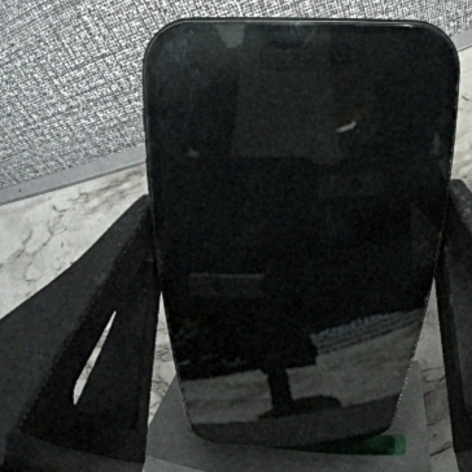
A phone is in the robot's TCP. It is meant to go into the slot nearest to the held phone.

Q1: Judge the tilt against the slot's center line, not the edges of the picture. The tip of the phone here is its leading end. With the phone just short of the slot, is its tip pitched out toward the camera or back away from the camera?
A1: Out toward the camera
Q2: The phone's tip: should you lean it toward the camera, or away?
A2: away
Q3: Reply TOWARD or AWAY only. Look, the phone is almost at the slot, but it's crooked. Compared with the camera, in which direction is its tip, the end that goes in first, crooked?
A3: TOWARD
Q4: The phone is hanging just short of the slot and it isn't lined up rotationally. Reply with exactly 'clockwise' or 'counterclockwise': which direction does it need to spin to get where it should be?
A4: clockwise
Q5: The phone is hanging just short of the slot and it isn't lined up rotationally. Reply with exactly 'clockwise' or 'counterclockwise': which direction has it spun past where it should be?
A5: counterclockwise
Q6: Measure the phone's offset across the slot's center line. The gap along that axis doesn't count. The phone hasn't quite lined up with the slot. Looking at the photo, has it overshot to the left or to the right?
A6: It has overshot to the left.
